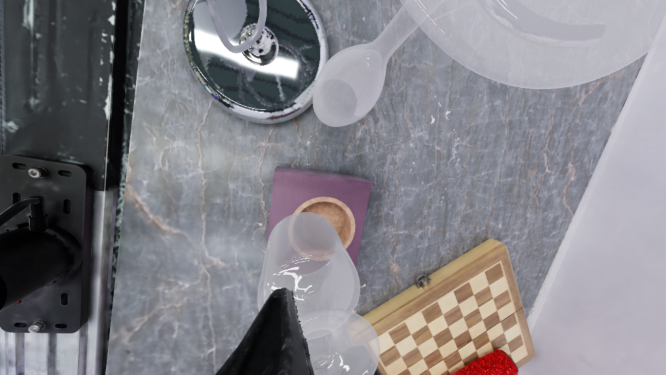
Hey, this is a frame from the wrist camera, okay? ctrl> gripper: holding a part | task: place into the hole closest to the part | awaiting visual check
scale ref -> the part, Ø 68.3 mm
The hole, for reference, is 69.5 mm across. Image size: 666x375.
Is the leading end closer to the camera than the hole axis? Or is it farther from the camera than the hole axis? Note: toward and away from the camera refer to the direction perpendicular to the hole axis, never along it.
closer
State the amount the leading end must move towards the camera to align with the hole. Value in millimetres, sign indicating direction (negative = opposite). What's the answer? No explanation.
-8.5
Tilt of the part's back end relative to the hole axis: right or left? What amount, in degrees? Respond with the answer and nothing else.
right, 0.1°
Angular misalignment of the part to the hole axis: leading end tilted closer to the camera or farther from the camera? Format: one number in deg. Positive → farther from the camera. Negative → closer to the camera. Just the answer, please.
-1.1
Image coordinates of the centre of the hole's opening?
(322, 229)
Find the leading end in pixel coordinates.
(303, 245)
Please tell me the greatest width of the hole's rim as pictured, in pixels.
59 px
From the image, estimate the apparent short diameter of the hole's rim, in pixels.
54 px
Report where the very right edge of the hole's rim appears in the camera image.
(350, 221)
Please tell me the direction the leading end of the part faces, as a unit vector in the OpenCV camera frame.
[-0.21, -0.22, 0.95]
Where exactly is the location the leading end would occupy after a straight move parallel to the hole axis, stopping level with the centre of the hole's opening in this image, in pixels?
(301, 228)
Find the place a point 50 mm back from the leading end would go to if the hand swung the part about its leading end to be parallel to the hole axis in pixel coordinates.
(308, 277)
